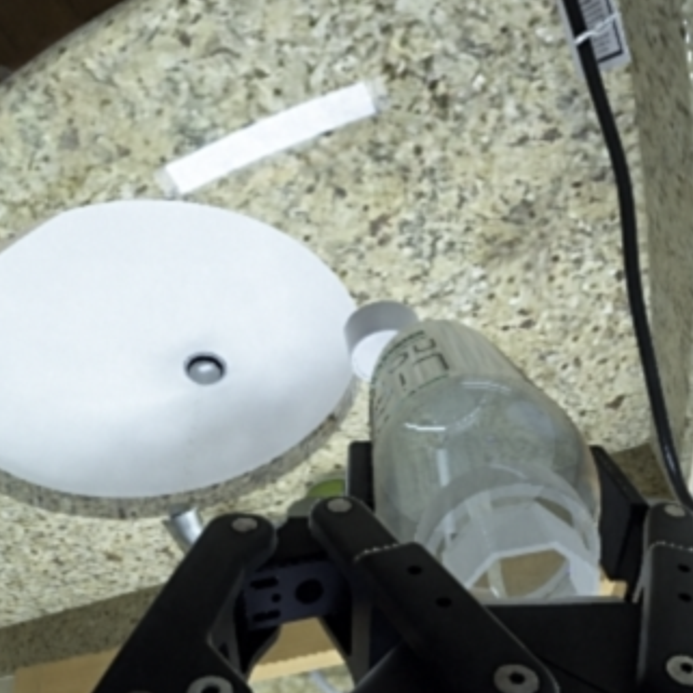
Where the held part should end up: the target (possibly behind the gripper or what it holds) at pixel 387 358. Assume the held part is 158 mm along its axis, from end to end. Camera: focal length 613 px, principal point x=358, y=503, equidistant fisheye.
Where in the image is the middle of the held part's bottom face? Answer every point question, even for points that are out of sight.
x=437, y=382
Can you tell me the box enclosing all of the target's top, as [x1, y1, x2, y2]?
[350, 330, 424, 384]
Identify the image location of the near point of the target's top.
x=380, y=331
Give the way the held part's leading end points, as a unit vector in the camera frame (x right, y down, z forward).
[0.01, -0.45, 0.89]
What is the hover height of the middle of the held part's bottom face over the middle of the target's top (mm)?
21.5
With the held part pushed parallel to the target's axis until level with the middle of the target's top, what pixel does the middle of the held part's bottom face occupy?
x=428, y=349
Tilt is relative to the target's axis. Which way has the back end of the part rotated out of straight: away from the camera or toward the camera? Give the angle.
Toward the camera, 29°
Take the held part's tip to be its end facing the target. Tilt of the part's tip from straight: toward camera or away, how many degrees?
Away, 29°
